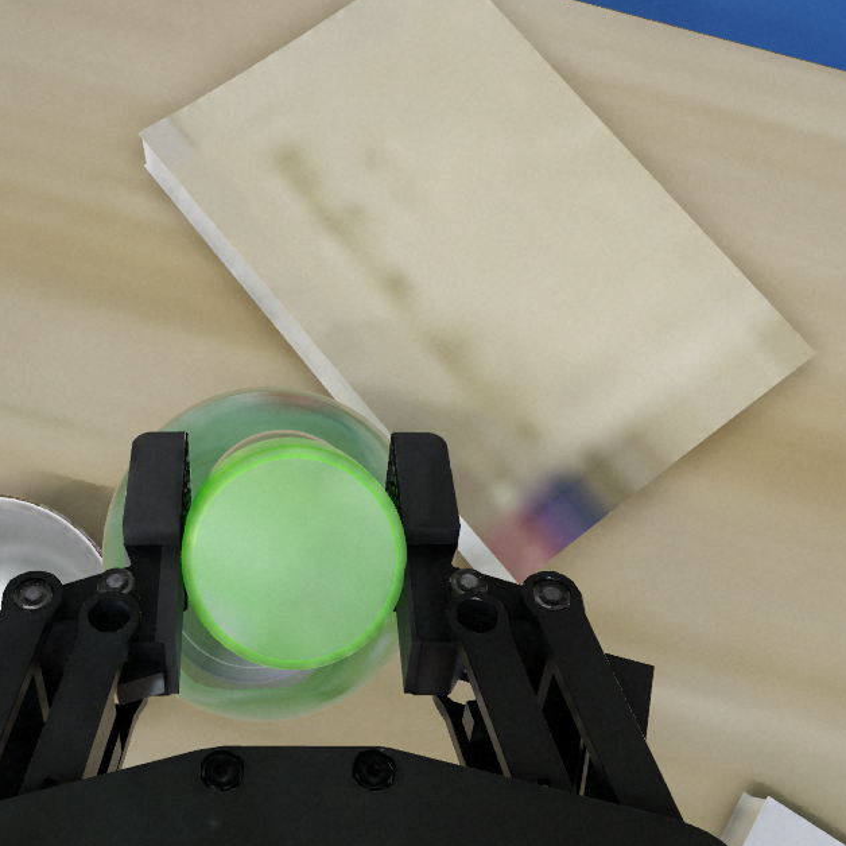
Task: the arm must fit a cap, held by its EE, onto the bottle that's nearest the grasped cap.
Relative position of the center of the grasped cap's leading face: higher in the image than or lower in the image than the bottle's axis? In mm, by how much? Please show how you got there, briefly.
Lower end at (289, 541), bottle at (283, 510)
Gap along the axis ≈ 5.7 mm
Pushed straight on, it lands at (287, 546)
Its miss has a component of 36.1 px toward the bottom of the picture
Scale that way ≈ 6.68 px/mm
Offset = 36.1 / 6.68 = 5.4 mm
Answer: Lower, 5.4 mm

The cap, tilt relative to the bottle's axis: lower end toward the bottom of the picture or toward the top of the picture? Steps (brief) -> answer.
Lower end at (289, 541)
10 mm back along its center line: (290, 550)
If it were straight, that would be at (291, 532)
The difference has a component of 17.6 px toward the bottom of the picture
At about 7.36 px/mm, that's 17.6 / 7.36 = 2.4 mm
Its top leans asin(2.4 / 10) = 14° that way, so its lower end points toward the top of the picture
Answer: Up

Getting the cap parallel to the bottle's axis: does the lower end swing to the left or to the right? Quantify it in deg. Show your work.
Lower end at (289, 541)
10 mm back along its center line: (290, 550)
If it were straight, that would be at (291, 532)
The difference has a component of 1.5 px to the left
At about 7.35 px/mm, that's 1.5 / 7.35 = 0.2 mm
Its top leans asin(0.2 / 10) = 1° that way, so its lower end points to the right
Answer: Left, 1°

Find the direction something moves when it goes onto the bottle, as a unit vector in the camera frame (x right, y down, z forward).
[-0.03, 0.24, 0.97]
